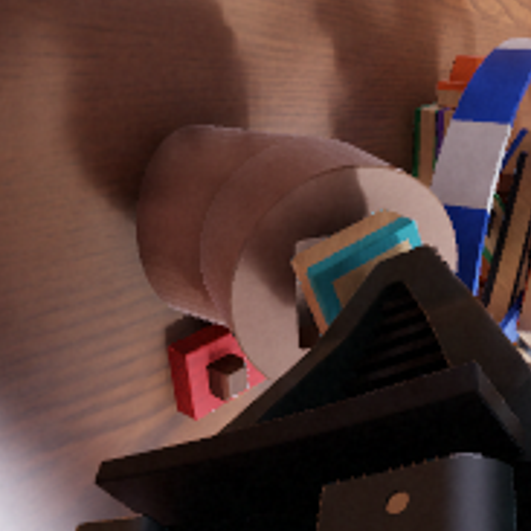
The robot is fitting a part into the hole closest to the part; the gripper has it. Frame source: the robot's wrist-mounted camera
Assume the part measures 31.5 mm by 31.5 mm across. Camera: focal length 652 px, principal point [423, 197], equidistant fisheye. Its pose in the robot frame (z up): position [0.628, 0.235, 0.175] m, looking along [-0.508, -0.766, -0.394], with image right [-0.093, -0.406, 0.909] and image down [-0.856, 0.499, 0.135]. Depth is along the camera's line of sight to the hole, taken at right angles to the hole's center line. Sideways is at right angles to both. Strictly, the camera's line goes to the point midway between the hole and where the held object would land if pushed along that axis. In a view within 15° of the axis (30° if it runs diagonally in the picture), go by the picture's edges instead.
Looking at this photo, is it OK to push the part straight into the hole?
Not yet. Tilt the part's rear end 5° down in the image, pivoting on its leading end. Turn it 18° clockwise, as seen from its rear end. Shift the part 2.6 mm down in the image and 7.0 mm away from the camera. Then slide it straight in.

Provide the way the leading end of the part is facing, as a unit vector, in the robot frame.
[-0.18, -0.50, -0.85]

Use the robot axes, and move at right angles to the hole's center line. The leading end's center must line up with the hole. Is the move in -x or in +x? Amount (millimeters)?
-x, 7.3 mm

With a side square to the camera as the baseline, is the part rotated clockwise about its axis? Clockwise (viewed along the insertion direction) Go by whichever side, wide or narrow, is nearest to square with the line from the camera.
yes

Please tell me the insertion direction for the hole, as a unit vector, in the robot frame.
[-0.12, -0.55, -0.82]

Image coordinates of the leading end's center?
[355, 278]

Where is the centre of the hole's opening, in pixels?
[351, 287]

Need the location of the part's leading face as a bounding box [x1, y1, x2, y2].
[287, 205, 415, 350]

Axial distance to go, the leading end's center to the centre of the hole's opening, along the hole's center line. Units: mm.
8.2 mm

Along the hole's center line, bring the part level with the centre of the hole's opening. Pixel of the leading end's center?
[343, 268]

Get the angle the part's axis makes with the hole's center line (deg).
5°
